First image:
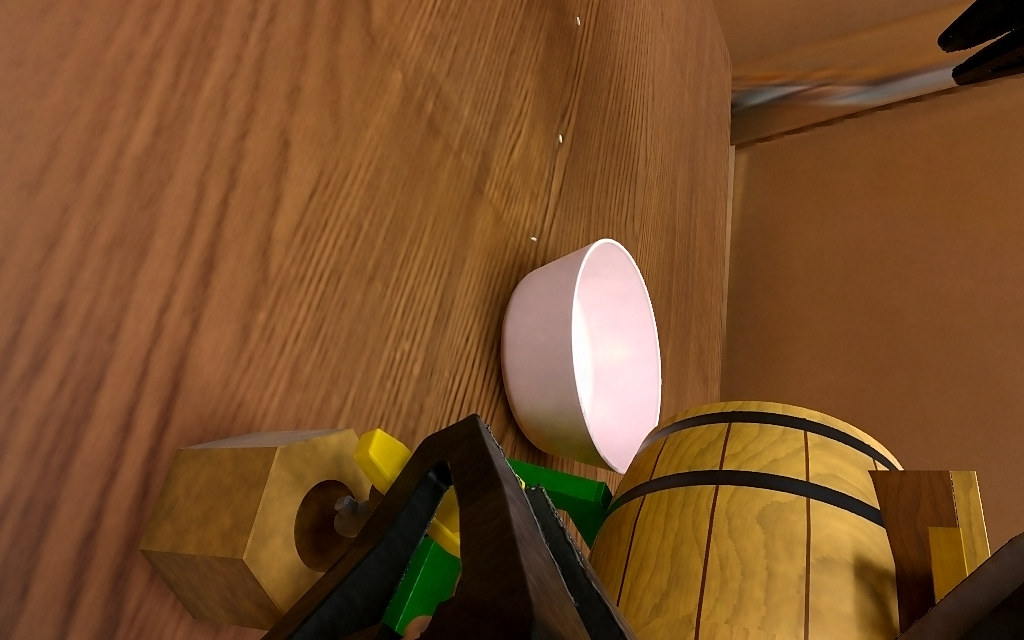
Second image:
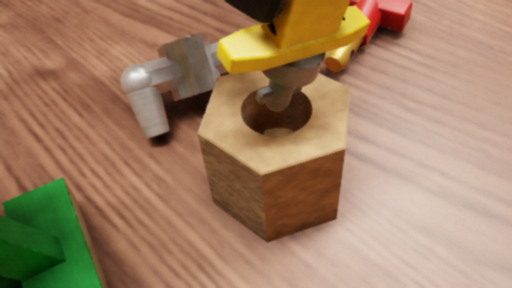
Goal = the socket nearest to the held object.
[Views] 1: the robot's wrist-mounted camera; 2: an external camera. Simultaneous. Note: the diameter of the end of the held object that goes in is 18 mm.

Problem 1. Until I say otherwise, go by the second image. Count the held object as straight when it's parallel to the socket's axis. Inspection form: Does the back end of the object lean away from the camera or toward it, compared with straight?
The back end leans 5° toward the camera.

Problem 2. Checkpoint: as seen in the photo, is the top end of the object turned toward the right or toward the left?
right

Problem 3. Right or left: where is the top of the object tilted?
right

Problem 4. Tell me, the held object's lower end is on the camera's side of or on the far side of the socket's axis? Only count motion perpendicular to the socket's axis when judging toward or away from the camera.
Camera's side

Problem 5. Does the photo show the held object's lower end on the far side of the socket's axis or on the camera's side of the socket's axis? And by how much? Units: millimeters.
Camera's side, 1.5 mm
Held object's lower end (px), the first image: (341, 524)
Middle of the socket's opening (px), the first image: (328, 525)
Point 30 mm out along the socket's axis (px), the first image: (419, 530)
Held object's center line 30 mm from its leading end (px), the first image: (429, 497)
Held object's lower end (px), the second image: (275, 105)
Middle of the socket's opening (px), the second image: (276, 109)
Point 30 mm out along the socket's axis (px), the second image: (273, 33)
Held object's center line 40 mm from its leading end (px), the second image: (308, 3)
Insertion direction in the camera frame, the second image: [0.06, 0.65, 0.76]
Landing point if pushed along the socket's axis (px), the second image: (275, 112)
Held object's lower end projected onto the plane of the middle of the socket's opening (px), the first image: (332, 523)
